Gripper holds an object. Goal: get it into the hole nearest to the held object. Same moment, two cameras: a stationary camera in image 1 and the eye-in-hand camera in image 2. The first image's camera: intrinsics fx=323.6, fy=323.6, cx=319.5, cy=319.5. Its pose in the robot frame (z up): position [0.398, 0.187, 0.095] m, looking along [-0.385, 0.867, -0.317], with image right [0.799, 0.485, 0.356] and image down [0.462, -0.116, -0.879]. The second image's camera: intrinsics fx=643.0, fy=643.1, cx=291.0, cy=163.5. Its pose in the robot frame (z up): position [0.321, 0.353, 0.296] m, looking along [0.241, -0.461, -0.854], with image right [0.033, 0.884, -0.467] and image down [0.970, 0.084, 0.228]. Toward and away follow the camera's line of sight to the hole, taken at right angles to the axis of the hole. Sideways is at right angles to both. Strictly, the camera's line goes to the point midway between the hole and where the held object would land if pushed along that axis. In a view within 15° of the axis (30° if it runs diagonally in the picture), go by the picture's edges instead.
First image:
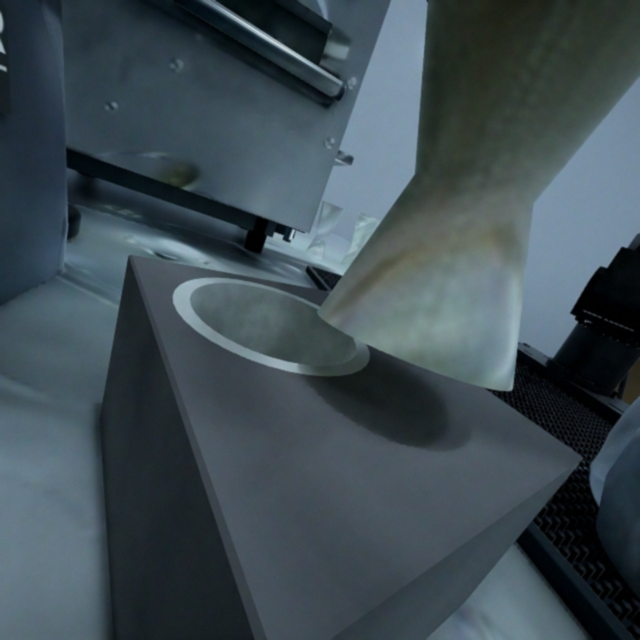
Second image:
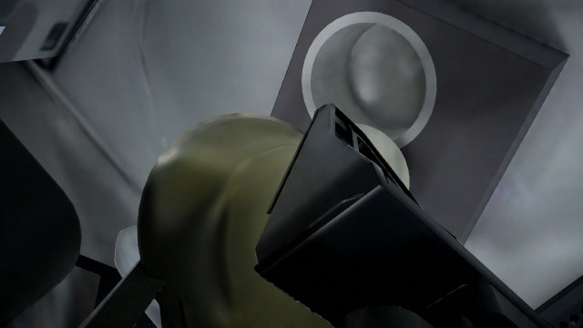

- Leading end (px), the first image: [408, 343]
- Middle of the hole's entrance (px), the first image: [278, 318]
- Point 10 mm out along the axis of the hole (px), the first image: [290, 285]
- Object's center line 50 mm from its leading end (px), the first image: [499, 118]
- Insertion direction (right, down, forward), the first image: [-0.36, 0.88, 0.32]
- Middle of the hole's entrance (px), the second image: [365, 85]
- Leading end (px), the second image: [352, 179]
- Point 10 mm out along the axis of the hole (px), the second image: [355, 88]
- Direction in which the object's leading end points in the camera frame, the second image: [0.34, -0.13, 0.93]
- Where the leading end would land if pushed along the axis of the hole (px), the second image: [363, 172]
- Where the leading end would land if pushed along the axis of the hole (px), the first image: [386, 386]

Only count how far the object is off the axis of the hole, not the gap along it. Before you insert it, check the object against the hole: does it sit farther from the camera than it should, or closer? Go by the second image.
Farther

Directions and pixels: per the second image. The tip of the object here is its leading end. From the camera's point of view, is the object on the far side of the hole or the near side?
The far side

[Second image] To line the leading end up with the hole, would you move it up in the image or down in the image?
Up

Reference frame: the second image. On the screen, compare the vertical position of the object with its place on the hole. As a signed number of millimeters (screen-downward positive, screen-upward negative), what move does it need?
-30.7 mm

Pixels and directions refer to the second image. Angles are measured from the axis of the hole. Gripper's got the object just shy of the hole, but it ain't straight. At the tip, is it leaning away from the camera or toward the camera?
Away

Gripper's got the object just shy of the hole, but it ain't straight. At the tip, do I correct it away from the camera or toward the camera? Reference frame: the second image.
Toward

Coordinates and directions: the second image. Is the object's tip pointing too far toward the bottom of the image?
Yes

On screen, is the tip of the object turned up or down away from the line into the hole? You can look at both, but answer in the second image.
down

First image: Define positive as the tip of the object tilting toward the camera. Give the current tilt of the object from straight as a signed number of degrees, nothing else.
9

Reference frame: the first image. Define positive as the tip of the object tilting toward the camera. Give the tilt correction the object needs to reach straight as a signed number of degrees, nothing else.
-9
